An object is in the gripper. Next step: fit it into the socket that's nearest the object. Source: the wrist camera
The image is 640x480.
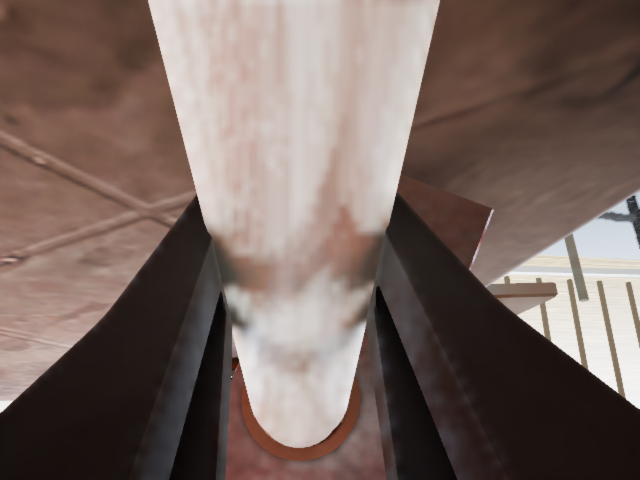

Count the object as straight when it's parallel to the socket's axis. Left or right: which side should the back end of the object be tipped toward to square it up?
Left
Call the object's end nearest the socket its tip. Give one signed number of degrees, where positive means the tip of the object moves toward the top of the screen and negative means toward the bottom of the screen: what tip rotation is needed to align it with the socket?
10
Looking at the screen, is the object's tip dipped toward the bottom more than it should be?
Yes
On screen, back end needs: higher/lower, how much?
Lower, 10°
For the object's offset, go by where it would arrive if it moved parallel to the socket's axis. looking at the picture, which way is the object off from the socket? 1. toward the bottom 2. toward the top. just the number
1
